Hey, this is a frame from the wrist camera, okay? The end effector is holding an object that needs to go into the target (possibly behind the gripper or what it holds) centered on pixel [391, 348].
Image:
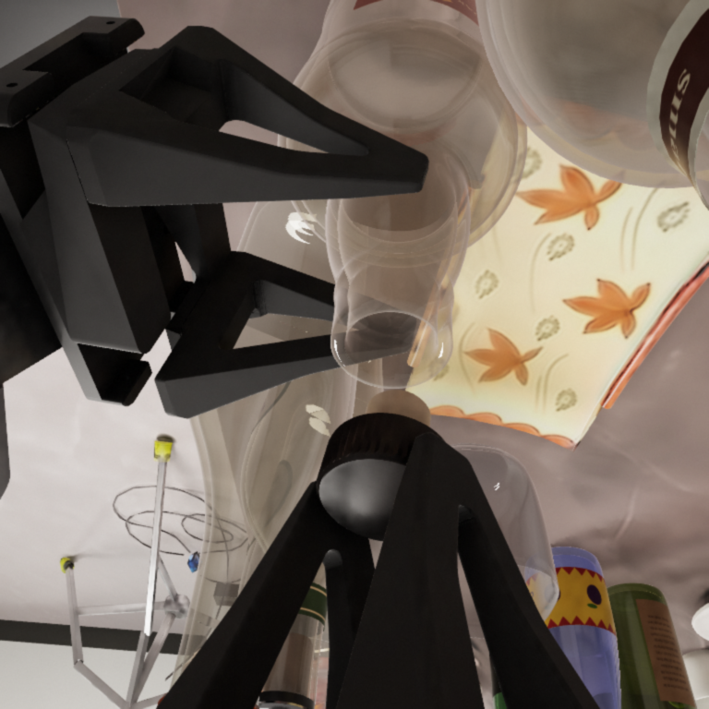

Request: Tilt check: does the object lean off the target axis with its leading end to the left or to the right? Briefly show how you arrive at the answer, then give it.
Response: Leading end at (399, 411)
20 mm back along its center line: (386, 475)
If it were straight, that would be at (396, 482)
The difference has a component of 10.2 px to the left
At about 4.66 px/mm, that's 10.2 / 4.66 = 2.2 mm
Its back end leans asin(2.2 / 20) = 6° that way, so its leading end points to the right
=> right
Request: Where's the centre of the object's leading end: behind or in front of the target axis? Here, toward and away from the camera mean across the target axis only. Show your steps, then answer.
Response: Leading end at (399, 411), target at (391, 348)
Gap along the axis ≈ 13.1 mm
Pushed straight in, it lands at (400, 372)
Its miss has a component of 23.2 px away from the viewer
Scale that way ≈ 2.84 px/mm
Offset = 23.2 / 2.84 = 8.2 mm
=> behind
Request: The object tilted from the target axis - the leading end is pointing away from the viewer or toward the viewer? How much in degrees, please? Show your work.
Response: Leading end at (399, 411)
20 mm back along its center line: (386, 475)
If it were straight, that would be at (396, 482)
The difference has a component of 5.6 px toward the viewer
At about 2.67 px/mm, that's 5.6 / 2.67 = 2.1 mm
Its back end leans asin(2.1 / 20) = 6° that way, so its leading end points away from the viewer
=> away, 6°
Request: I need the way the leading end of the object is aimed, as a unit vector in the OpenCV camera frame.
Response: [0.19, -0.61, 0.77]
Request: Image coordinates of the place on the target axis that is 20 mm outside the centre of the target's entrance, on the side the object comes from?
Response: (388, 411)
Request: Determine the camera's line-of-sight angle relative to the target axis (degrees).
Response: 44°
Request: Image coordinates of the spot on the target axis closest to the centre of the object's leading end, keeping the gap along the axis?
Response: (389, 388)
